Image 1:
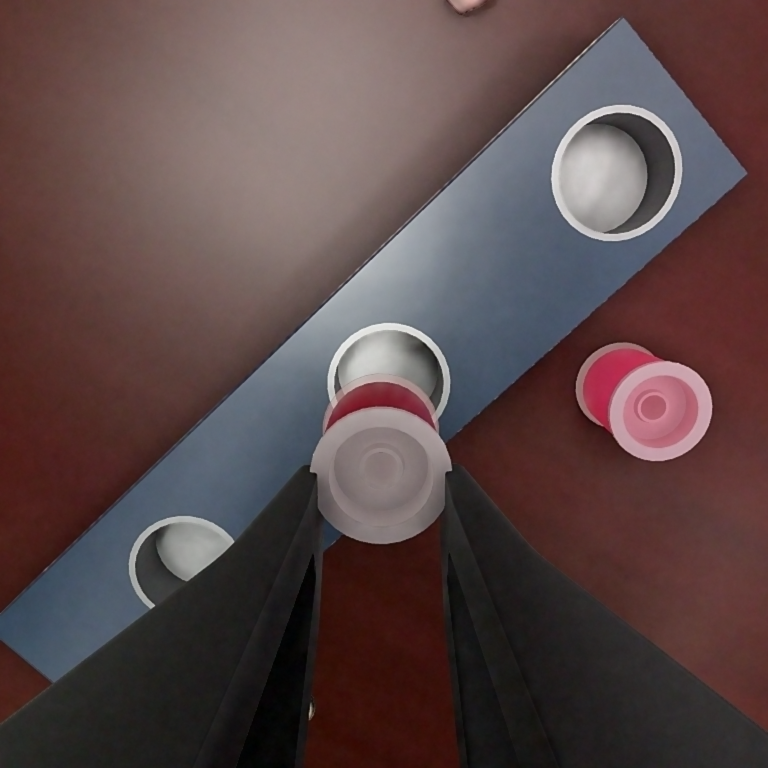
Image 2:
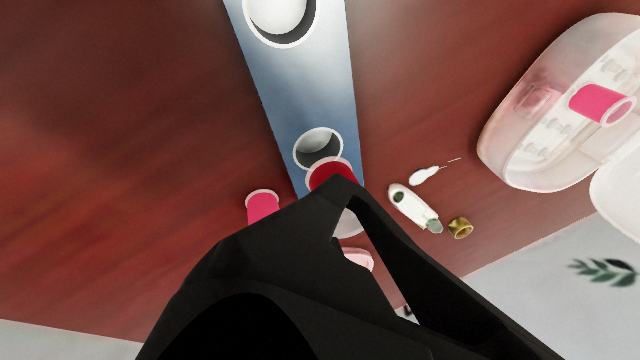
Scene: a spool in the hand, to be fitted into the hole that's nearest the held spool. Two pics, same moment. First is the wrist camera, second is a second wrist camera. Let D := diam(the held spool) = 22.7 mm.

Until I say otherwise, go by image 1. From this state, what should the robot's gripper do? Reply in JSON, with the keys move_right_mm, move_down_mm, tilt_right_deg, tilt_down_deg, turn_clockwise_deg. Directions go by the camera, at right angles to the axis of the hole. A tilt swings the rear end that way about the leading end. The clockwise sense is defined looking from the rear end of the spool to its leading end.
{"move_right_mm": 1.9, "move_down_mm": -3.5, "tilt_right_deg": 0, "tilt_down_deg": 0, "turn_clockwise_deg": 0}
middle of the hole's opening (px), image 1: (388, 384)
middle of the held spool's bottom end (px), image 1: (380, 429)
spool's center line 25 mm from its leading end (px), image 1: (381, 472)
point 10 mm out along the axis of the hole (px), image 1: (389, 394)
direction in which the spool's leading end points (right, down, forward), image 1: [-0.01, -0.22, 0.98]
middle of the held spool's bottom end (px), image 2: (328, 175)
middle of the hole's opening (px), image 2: (318, 150)
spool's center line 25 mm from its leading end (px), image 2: (346, 215)
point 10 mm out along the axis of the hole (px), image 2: (323, 161)
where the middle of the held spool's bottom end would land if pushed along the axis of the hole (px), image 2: (314, 145)
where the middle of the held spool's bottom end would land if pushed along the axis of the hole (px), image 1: (380, 398)
